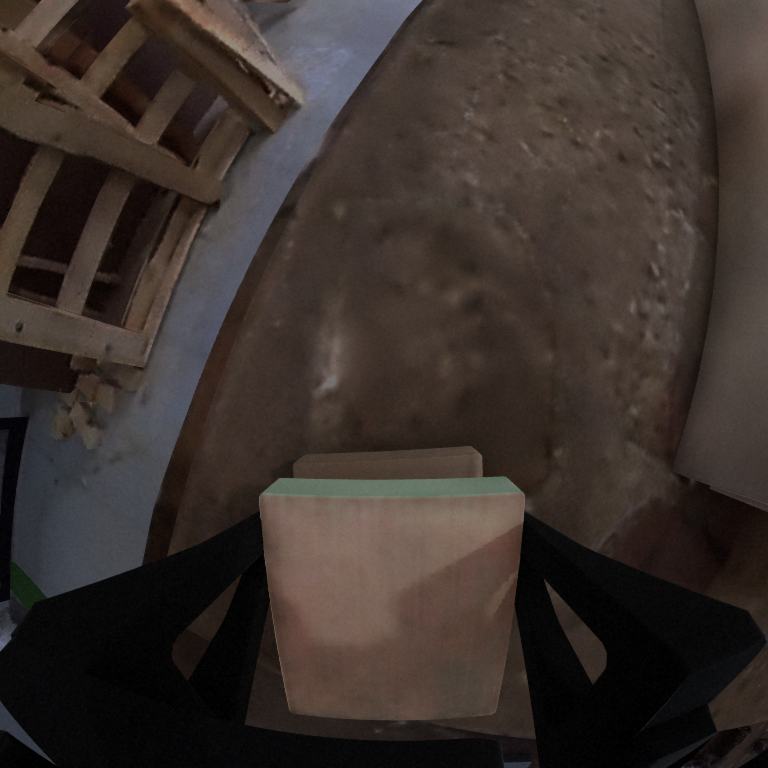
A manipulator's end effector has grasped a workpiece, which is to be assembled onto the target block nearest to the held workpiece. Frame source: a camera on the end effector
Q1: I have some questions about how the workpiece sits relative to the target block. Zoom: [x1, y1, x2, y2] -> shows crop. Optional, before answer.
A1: [230, 370, 580, 720]
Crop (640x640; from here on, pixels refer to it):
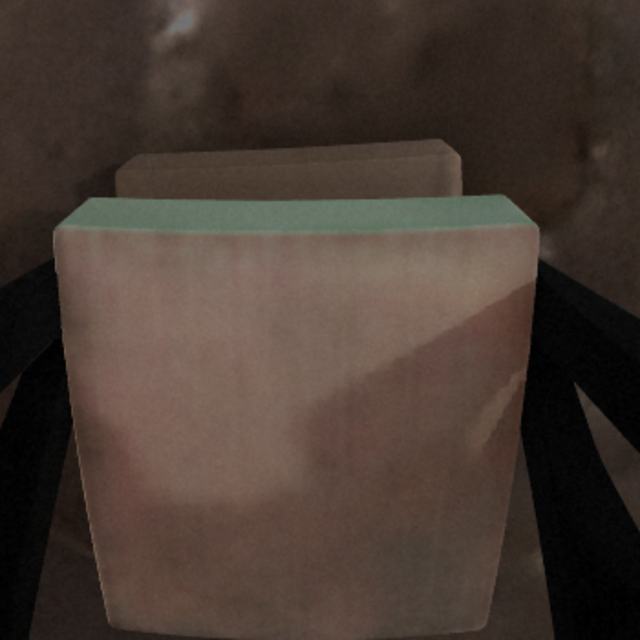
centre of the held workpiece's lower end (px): (297, 421)
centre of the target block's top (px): (296, 355)
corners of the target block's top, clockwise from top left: (110, 167), (463, 149), (458, 496), (154, 508)
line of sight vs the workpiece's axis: 33 degrees
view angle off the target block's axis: 27 degrees
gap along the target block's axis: 26 mm
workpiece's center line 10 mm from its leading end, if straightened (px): (297, 452)
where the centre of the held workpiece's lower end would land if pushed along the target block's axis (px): (298, 358)

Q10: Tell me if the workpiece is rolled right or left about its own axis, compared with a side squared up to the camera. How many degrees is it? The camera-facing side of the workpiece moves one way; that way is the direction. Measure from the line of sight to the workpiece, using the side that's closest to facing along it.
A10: 1 degree left

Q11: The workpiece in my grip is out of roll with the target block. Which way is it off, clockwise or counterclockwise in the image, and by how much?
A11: Clockwise, by 3°.

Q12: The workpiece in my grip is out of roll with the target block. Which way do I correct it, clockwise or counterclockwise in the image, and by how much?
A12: Counterclockwise, by 3°.

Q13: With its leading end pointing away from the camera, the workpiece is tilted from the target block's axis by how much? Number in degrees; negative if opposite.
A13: -1

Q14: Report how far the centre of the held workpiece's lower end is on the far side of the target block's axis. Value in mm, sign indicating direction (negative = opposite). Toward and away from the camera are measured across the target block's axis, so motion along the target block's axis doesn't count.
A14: 1
